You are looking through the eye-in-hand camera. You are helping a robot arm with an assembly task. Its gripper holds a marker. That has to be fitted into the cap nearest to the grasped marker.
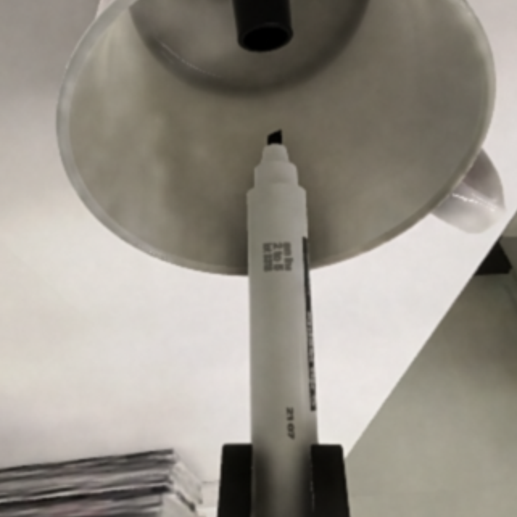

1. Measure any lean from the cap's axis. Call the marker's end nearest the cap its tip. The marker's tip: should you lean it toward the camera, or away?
toward
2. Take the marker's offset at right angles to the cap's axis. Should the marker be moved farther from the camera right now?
No
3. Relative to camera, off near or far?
Far
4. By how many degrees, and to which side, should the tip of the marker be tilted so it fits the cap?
4° to the left
